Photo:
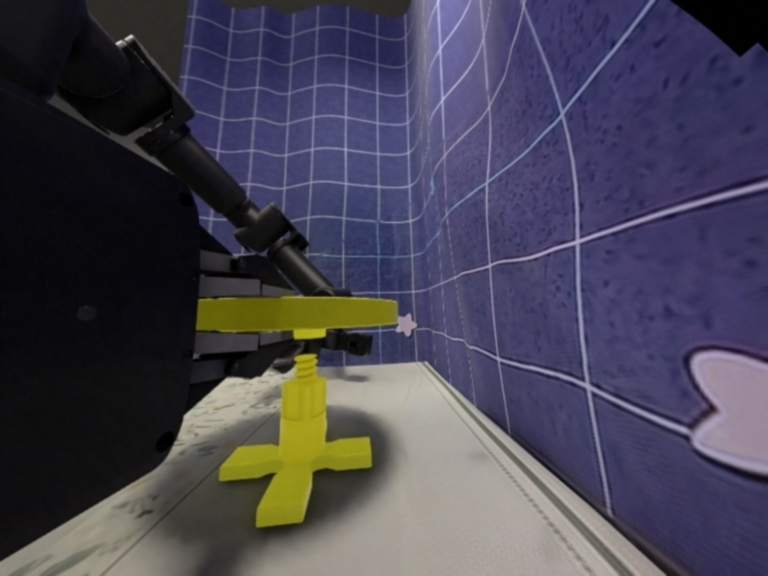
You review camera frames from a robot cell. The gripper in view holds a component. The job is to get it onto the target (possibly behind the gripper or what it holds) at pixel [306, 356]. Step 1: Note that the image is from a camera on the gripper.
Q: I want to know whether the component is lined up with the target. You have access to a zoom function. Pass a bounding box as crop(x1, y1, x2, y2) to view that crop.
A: crop(250, 270, 350, 370)
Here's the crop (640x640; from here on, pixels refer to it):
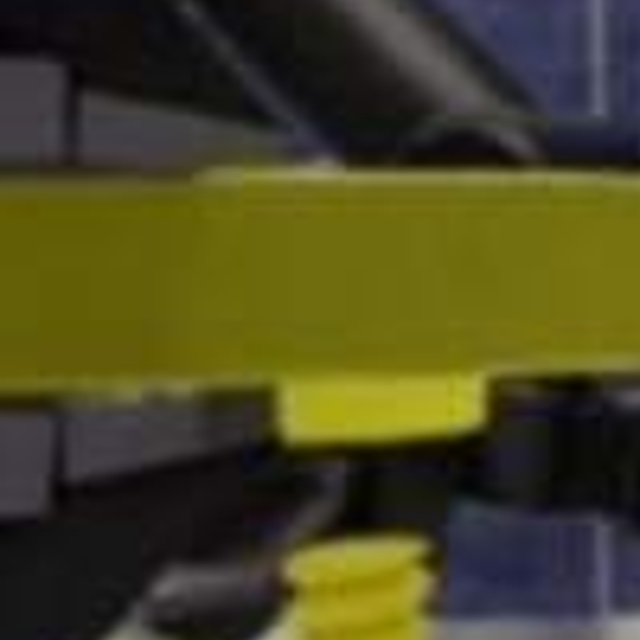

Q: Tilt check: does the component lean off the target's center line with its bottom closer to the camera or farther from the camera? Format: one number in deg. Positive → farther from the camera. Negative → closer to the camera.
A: 0

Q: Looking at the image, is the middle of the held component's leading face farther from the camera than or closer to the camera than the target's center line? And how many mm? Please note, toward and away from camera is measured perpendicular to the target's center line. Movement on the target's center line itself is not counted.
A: Unclear from this view: probably between 3.0 mm closer and 23.0 mm farther. A closer look or another angle would help.
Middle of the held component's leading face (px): (351, 429)
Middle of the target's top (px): (361, 550)
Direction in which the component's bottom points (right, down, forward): [0.02, 0.99, -0.12]
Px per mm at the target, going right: 6.8
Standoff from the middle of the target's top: 17.8 mm
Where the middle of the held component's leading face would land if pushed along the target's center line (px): (347, 543)
